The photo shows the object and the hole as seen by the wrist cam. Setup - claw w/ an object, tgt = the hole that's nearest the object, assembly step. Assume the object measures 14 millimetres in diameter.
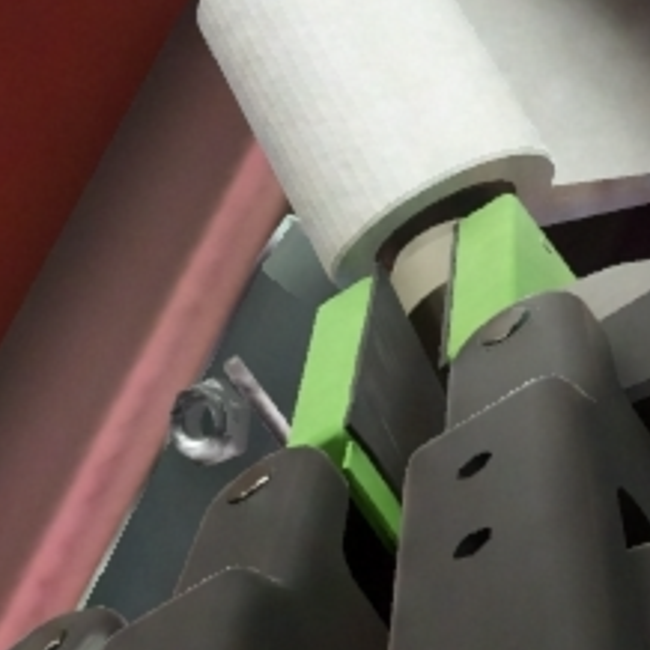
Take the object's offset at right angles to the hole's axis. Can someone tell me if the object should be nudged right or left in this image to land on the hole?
It should be nudged right.
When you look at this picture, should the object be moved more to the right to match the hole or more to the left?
right
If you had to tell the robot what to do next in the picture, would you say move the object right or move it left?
I'd say move it right.
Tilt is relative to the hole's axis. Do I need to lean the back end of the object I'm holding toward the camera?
No.
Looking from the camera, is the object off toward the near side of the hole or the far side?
Near side
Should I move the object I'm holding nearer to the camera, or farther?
I should move it farther.
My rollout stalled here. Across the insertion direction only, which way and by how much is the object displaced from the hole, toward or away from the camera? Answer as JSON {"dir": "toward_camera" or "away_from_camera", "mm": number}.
{"dir": "toward_camera", "mm": 2.4}
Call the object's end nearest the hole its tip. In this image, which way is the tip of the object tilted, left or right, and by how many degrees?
Right, 2 degrees
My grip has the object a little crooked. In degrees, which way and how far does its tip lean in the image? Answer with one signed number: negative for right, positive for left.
-2°
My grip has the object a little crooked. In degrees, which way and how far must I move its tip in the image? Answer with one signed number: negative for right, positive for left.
2°
